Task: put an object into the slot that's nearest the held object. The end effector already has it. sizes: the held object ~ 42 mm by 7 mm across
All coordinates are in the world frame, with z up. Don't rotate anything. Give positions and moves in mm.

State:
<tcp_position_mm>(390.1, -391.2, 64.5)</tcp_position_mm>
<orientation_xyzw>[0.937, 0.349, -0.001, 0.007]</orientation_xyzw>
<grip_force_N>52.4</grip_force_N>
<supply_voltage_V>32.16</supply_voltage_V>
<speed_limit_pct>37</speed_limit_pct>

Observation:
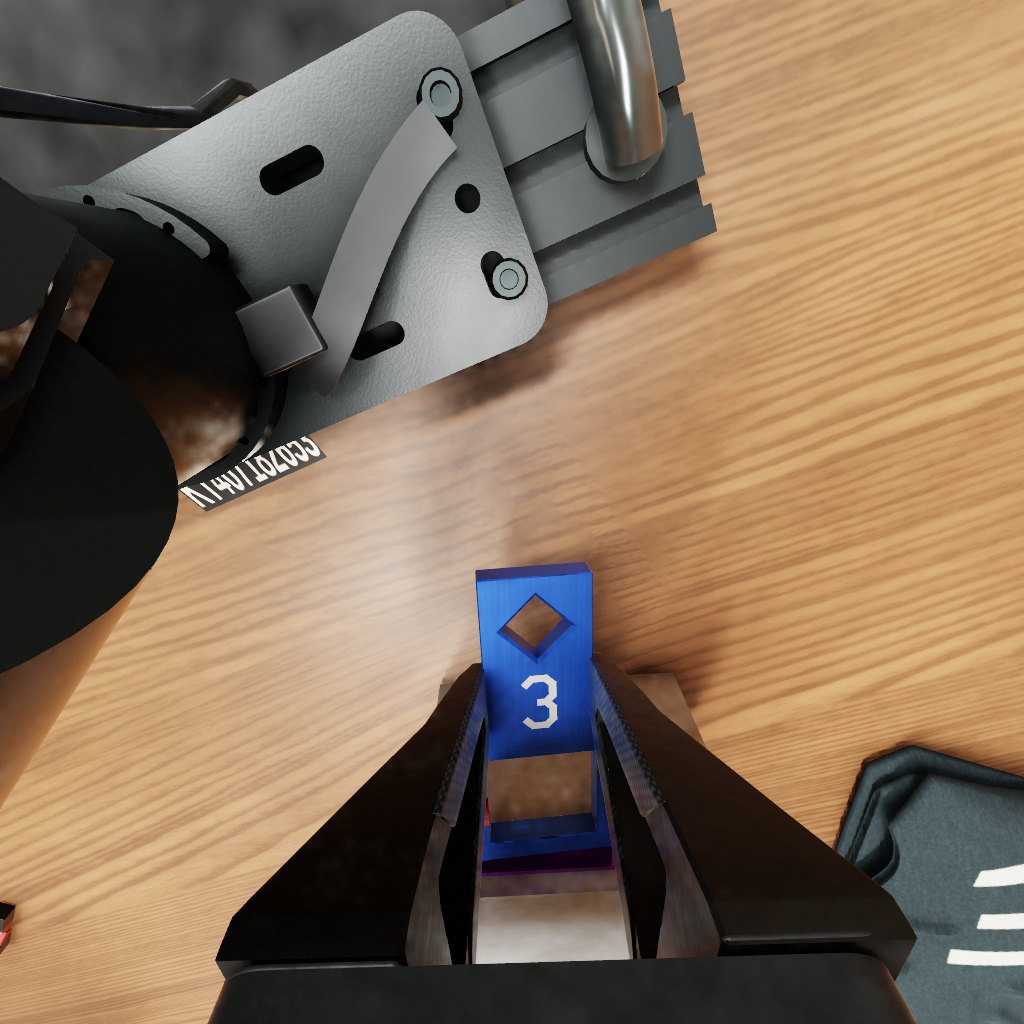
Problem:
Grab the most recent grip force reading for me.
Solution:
52.4 N

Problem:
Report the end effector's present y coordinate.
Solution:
-391.2 mm

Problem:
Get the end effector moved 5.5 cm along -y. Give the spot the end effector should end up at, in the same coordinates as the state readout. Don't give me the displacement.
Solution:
(390.1, -446.2, 64.5)
